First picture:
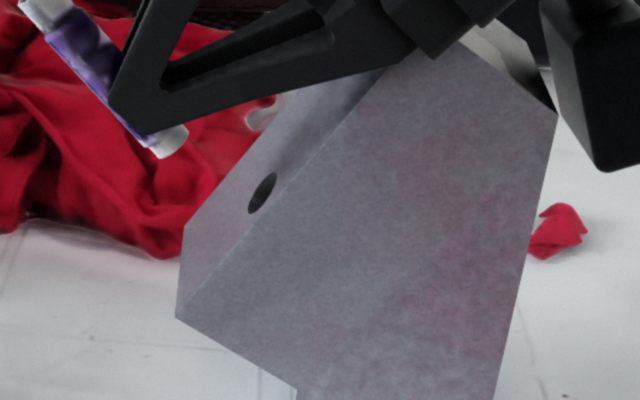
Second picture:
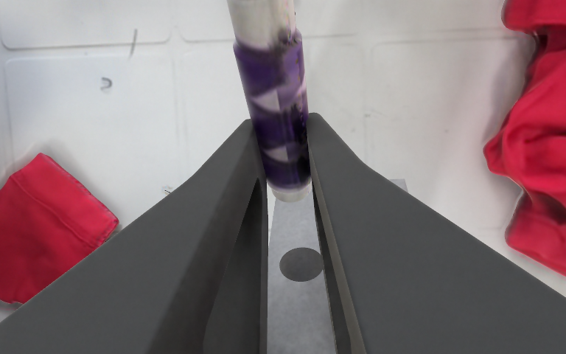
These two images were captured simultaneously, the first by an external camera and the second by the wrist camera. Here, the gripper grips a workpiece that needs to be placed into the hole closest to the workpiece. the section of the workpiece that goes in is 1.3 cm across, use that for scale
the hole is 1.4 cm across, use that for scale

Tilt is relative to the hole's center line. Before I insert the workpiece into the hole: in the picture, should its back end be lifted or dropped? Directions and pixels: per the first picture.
Dropped
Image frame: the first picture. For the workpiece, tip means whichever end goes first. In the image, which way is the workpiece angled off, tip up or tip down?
Tip down
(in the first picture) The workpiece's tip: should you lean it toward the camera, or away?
toward
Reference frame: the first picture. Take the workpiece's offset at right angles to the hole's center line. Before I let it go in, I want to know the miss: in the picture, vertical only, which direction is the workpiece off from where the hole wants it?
Down
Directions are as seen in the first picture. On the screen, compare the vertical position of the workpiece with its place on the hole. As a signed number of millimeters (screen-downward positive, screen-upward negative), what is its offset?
+2.1 mm
